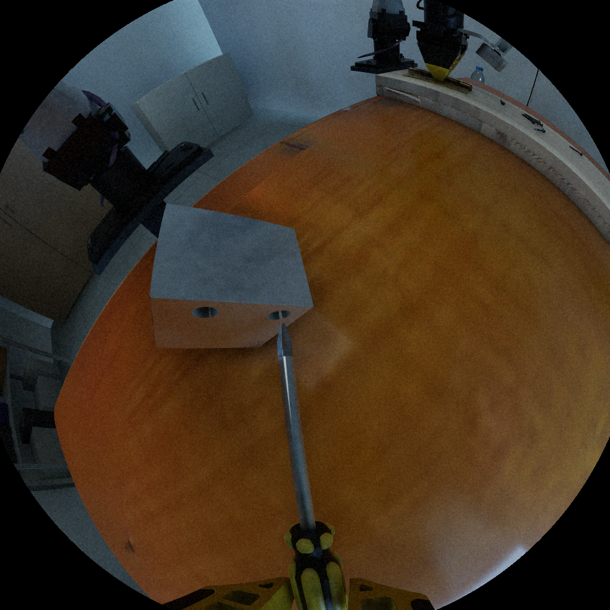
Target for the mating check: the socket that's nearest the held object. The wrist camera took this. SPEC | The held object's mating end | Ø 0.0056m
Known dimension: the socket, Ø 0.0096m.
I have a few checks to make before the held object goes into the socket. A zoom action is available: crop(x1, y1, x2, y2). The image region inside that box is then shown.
crop(220, 260, 360, 400)
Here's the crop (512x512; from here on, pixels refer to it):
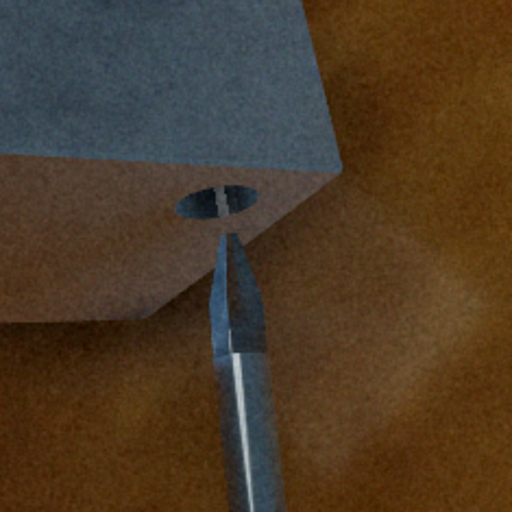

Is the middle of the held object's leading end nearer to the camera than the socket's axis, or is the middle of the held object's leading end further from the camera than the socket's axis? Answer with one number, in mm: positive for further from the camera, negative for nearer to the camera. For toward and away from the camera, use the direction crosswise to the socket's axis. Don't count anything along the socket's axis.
-5.3

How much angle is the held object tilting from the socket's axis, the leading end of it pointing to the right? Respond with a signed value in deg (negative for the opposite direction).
5

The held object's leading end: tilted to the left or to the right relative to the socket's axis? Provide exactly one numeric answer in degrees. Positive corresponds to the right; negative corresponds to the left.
5
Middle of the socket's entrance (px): (216, 203)
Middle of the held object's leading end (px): (228, 234)
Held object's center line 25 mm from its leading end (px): (254, 478)
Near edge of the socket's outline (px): (213, 187)
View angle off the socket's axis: 69°
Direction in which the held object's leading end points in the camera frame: [-0.12, -0.92, 0.38]
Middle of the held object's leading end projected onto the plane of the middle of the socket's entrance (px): (219, 184)
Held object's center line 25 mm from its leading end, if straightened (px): (276, 474)
